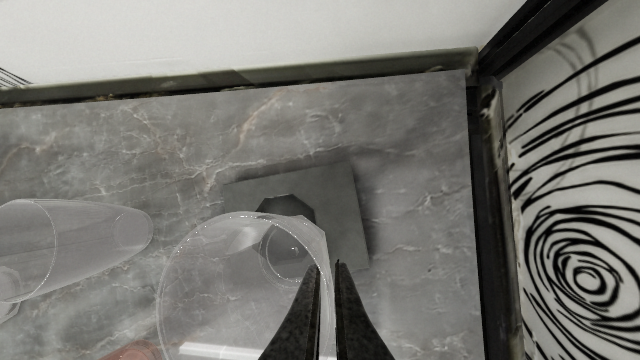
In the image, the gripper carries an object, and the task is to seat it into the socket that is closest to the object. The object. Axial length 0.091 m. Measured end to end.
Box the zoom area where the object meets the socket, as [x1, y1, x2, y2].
[150, 140, 370, 360]
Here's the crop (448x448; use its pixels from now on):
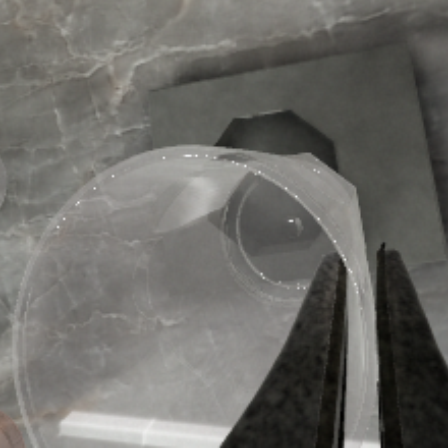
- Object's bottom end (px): (293, 226)
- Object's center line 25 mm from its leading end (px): (276, 243)
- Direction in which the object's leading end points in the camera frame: [0.12, 0.10, 0.99]
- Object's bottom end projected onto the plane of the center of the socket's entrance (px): (293, 225)
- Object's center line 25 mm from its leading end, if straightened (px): (276, 243)
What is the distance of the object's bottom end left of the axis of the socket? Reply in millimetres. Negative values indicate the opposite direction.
-11
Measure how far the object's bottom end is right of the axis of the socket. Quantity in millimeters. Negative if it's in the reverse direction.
11
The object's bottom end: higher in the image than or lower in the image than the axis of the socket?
Lower
